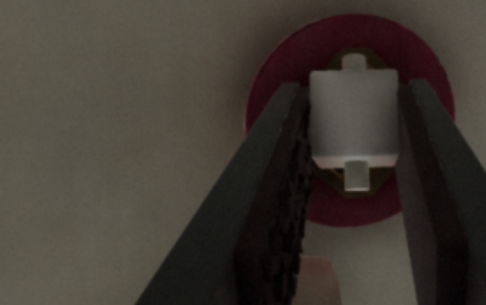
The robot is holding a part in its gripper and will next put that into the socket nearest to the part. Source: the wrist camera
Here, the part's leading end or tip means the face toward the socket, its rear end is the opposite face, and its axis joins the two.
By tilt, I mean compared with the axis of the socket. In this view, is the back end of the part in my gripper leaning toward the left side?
Yes

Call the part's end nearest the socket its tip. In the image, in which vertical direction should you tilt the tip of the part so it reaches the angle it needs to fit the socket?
Up

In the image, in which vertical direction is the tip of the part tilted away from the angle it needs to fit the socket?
Down

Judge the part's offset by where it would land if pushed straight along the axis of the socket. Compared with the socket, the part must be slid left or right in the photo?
Right

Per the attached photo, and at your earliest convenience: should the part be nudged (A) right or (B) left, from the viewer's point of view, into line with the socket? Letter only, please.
A

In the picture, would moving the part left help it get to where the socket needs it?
No
